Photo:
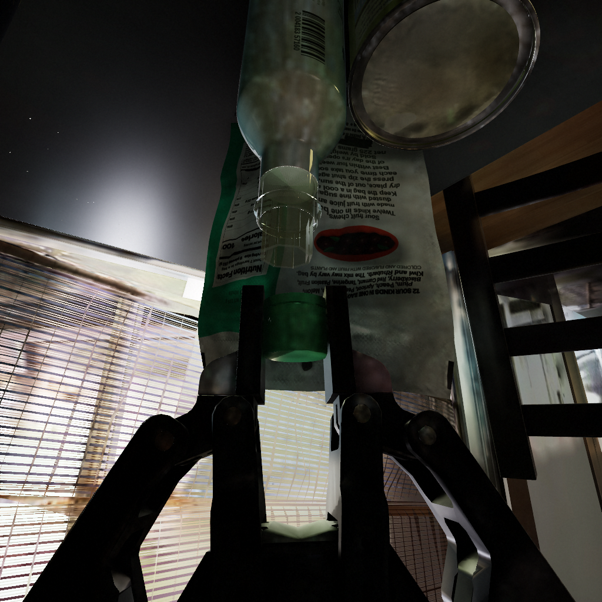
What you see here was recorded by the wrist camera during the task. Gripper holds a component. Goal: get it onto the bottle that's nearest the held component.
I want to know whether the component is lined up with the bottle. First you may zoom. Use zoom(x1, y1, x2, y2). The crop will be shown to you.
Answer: zoom(180, 220, 370, 410)
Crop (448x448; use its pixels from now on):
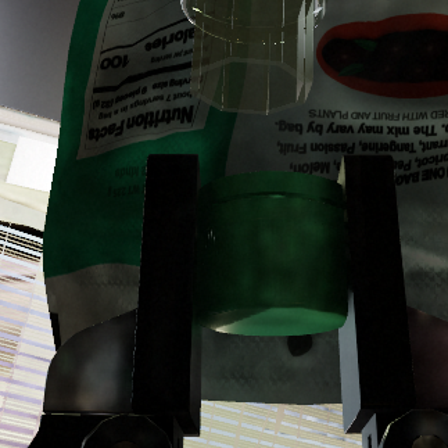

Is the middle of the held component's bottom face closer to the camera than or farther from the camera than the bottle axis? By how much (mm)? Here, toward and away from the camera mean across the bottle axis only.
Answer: farther, 5 mm

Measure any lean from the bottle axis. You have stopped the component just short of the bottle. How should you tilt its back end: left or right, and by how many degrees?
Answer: Left, 1.6°

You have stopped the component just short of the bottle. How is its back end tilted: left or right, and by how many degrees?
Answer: Right, 1.6°

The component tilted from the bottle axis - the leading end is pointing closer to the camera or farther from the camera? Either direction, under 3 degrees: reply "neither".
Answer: neither

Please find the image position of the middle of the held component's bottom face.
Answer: [273, 198]

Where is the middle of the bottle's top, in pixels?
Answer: [250, 87]

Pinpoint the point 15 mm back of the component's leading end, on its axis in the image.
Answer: [273, 291]

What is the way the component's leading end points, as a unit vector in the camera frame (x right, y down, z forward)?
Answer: [0.00, -0.94, 0.35]

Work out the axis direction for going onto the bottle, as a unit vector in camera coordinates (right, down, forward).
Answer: [0.02, -0.94, 0.34]

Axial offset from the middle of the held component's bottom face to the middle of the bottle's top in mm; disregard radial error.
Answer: 17 mm

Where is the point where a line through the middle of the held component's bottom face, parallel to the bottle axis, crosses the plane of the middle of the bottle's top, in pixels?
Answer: [276, 102]

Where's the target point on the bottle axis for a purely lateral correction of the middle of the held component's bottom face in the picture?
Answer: [245, 186]
